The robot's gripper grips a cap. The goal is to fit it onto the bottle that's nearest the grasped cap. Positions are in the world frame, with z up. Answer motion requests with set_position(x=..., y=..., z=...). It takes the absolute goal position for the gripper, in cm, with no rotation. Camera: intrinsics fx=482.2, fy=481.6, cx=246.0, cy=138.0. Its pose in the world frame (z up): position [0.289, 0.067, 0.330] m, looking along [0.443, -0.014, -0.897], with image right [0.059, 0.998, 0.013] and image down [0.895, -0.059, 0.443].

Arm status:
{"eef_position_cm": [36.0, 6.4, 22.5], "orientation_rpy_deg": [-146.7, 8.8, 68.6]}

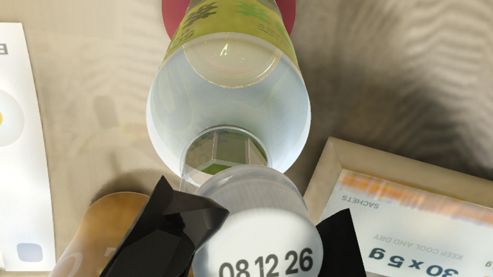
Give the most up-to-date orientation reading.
[-146.7, 8.8, 68.6]
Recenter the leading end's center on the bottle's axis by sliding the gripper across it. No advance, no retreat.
set_position(x=36.0, y=5.8, z=22.5)
